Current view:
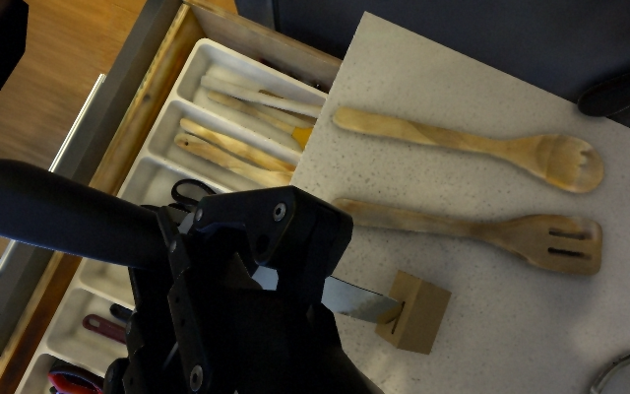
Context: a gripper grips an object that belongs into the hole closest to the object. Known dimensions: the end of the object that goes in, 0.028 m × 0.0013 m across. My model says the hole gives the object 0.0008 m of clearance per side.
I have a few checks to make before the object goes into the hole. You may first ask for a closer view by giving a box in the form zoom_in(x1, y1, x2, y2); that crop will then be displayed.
zoom_in(300, 250, 420, 370)
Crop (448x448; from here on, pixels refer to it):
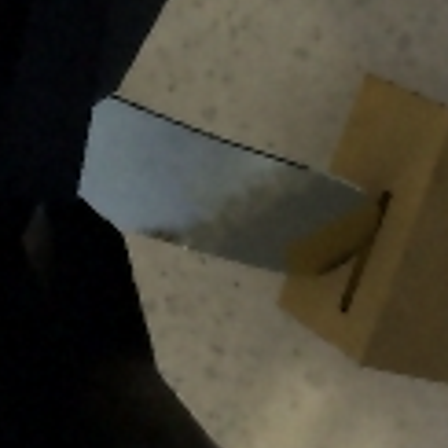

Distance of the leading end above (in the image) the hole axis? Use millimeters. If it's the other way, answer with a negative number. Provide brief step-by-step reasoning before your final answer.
Leading end at (365, 242), hole at (365, 250)
Gap along the axis ≈ 0.2 mm
Pushed straight in, it lands at (365, 243)
Its miss has a component of 7.7 px toward the top of the picture
Scale that way ≈ 4.51 px/mm
Offset = 7.7 / 4.51 = 1.7 mm
Answer: 1.7

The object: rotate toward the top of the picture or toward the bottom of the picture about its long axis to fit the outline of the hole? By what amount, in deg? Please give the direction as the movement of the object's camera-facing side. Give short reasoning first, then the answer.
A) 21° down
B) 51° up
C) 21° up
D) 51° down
Across its leading end, its midline runs from (349, 262) to (381, 223)
Matched to the hole, that would run from (355, 268) to (375, 217)
So it's rolled about 21° toward the bottom of the picture
Answer: C

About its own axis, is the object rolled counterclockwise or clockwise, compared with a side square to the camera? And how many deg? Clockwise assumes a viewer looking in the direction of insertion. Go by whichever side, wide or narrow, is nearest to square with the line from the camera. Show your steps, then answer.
Across its leading end, its midline runs from (349, 262) to (381, 223)
Square to the camera, that would run from (360, 270) to (370, 215)
So it's rolled about 33° clockwise
Answer: 33° clockwise

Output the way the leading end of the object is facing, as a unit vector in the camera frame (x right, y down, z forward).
[0.76, 0.38, 0.52]
